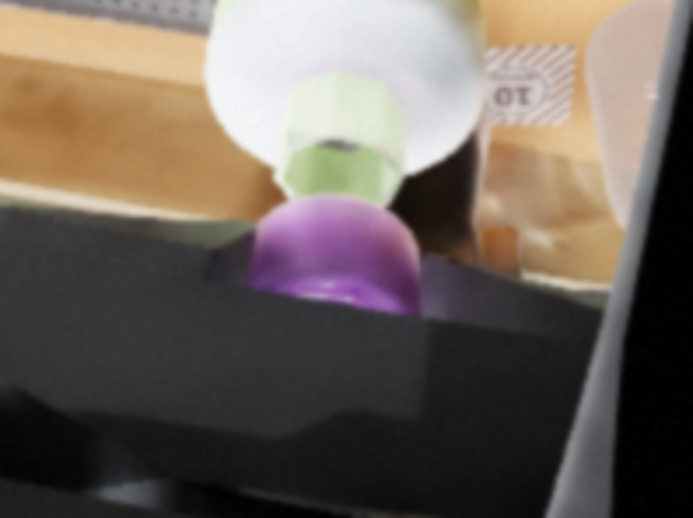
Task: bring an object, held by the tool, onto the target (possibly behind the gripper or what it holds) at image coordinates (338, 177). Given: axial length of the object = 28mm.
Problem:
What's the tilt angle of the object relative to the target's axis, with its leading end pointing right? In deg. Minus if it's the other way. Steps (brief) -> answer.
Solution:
Leading end at (332, 254)
10 mm back along its center line: (329, 302)
If it were straight, that would be at (328, 307)
The difference has a component of 0.5 px right
At about 6.57 px/mm, that's 0.5 / 6.57 = 0.1 mm
Its rear end leans asin(0.1 / 10) = 1° that way, so its leading end points left
Final answer: -1
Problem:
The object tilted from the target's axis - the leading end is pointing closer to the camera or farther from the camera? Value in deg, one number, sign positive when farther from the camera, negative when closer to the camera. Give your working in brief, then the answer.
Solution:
Leading end at (332, 254)
10 mm back along its center line: (329, 302)
If it were straight, that would be at (328, 307)
The difference has a component of 4.6 px closer to the camera
At about 3.6 px/mm, that's 4.6 / 3.6 = 1.3 mm
Its rear end leans asin(1.3 / 10) = 7° that way, so its leading end points farther from the camera
Final answer: 7
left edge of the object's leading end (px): (246, 248)
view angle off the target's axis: 49 deg
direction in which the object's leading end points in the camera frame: [0.06, -0.68, 0.73]
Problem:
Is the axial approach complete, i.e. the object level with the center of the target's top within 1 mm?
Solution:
no
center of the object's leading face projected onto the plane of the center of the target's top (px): (338, 179)
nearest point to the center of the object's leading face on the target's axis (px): (333, 253)
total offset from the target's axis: 0.5 mm
